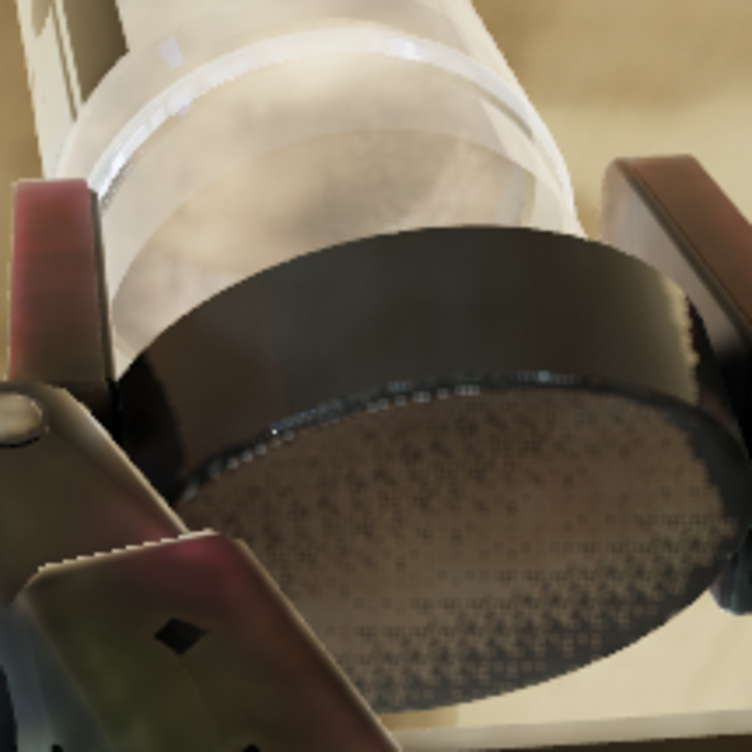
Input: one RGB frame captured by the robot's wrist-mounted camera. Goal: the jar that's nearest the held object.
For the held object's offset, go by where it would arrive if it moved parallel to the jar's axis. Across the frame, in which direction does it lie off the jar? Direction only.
right
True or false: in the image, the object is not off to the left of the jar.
True
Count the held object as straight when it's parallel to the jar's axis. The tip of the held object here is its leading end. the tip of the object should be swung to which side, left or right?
left
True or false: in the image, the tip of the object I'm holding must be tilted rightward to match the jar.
False
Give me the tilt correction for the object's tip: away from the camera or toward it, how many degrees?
Away from the camera, 19°
